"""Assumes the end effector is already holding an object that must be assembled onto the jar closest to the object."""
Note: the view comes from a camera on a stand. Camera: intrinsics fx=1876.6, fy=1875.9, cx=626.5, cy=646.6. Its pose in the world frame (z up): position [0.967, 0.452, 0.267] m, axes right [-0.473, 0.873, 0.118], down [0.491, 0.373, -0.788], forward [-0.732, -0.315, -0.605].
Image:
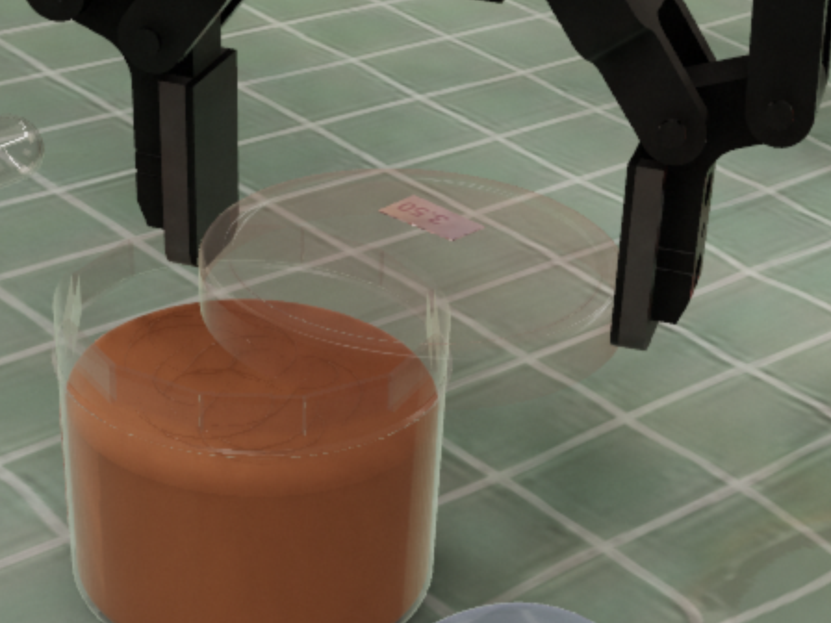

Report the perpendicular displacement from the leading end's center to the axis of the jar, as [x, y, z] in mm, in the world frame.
[7.0, -33.2, 0.0]
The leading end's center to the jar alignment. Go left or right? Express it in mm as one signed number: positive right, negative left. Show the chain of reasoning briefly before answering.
Leading end at (415, 303), jar at (256, 303)
Gap along the axis ≈ 8.9 mm
Pushed straight on, it lands at (413, 343)
Its miss has a component of 158.1 px right
Scale that way ≈ 5.06 px/mm
Offset = 158.1 / 5.06 = 31.2 mm
Answer: -31.2
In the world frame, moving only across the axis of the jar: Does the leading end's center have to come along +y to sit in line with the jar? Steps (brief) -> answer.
Move right ≈ -31.3 mm, along [-0.57, 0.82, 0.00]
Move to the far side ≈ 13.2 mm, along [-0.82, -0.57, 0.00]
y: -31.3 × 0.82 + 13.2 × -0.57 = -33.2 mm
Answer: no
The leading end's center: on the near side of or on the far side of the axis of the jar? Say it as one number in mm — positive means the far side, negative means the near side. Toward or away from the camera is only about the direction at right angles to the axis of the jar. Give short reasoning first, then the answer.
Leading end at (415, 303), jar at (256, 303)
Gap along the axis ≈ 8.9 mm
Pushed straight on, it lands at (413, 343)
Its miss has a component of 31.6 px to the near side
Scale that way ≈ 2.4 px/mm
Offset = 31.6 / 2.4 = 13.2 mm
Answer: -13.2
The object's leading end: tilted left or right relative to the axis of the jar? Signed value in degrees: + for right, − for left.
1
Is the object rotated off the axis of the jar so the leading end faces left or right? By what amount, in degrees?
right, 1°
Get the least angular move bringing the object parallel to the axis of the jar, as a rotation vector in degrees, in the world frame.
[-1, 0, 0]
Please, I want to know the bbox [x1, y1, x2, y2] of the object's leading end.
[199, 213, 624, 410]
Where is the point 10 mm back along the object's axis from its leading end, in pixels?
(417, 256)
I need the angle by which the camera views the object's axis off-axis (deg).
63°
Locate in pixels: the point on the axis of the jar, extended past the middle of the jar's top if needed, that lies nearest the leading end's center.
(256, 263)
